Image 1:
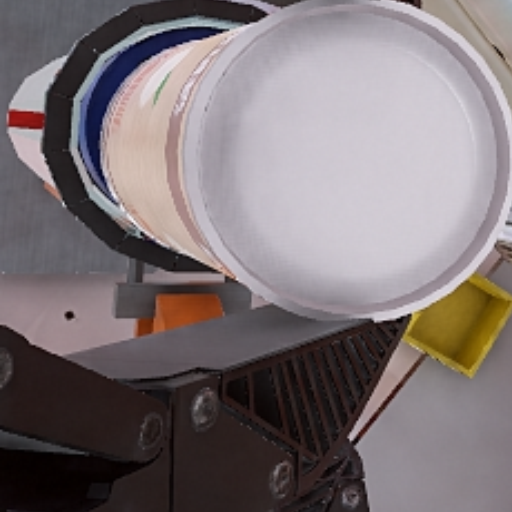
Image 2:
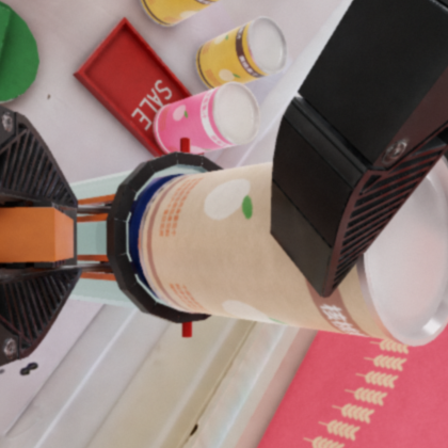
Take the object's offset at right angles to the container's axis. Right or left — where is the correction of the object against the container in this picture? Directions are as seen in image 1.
Left
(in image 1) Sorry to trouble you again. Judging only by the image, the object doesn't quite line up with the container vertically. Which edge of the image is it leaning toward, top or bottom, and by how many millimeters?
Bottom, 3.6 mm
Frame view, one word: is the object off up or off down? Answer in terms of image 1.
down
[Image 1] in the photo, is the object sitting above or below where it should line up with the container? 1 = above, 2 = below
2
